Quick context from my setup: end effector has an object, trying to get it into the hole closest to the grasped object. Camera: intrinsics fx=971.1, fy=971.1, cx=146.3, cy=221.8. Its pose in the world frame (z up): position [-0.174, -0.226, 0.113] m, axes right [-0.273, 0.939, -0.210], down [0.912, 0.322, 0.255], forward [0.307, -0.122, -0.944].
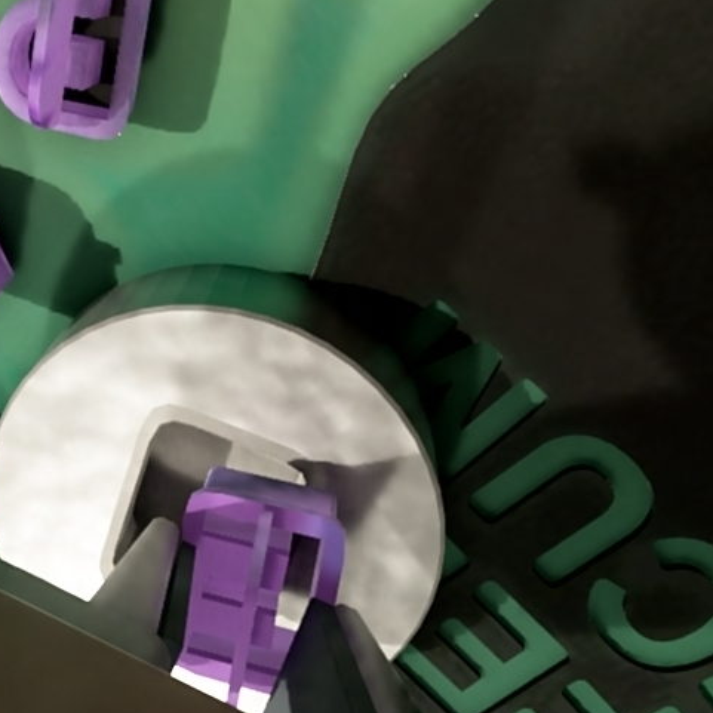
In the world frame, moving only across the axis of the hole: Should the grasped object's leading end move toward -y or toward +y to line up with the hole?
-y

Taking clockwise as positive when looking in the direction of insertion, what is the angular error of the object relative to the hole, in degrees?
-10.9°

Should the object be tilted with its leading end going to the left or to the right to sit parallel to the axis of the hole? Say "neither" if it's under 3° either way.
neither

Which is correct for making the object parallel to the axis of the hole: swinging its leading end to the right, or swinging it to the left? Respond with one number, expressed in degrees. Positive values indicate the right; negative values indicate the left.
-0.9

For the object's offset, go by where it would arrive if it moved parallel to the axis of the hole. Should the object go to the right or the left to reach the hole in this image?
The left

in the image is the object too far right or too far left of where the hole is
too far right

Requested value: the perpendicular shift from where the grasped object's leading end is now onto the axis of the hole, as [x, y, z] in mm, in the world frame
[1.2, -8.8, 0.0]

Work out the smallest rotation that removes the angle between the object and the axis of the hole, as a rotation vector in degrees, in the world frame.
[-1, 4, 0]

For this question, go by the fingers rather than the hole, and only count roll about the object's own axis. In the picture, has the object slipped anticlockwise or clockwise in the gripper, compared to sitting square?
anticlockwise

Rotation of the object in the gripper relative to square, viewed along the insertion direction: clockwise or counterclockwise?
Counterclockwise

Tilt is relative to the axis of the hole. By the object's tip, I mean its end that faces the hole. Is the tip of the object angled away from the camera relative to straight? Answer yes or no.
yes

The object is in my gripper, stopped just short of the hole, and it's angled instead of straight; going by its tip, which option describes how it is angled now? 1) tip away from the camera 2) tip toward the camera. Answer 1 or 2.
1

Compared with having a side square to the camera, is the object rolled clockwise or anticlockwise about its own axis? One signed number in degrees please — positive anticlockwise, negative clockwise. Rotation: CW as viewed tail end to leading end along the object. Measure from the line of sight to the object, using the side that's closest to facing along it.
0.9

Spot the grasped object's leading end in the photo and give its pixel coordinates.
[260, 553]

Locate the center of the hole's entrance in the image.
[203, 525]

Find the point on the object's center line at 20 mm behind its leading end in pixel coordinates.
[244, 635]

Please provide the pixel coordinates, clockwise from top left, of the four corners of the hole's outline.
[160, 412], [314, 473], [245, 633], [102, 572]

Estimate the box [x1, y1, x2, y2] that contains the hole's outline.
[102, 412, 314, 633]

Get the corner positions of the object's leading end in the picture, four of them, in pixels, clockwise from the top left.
[210, 463], [338, 492], [309, 641], [186, 610]

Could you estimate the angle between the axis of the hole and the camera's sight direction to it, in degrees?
33.3°

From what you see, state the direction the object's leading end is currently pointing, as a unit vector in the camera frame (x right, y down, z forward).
[0.21, -0.18, 0.96]

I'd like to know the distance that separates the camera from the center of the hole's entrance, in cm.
15.2 cm

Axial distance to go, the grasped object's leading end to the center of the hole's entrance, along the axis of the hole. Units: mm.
3 mm

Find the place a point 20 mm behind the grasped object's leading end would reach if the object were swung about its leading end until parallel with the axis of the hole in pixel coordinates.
[244, 645]

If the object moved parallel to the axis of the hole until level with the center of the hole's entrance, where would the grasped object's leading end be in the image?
[262, 539]

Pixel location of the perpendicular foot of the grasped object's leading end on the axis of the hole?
[200, 538]

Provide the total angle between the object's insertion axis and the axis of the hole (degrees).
4.4°
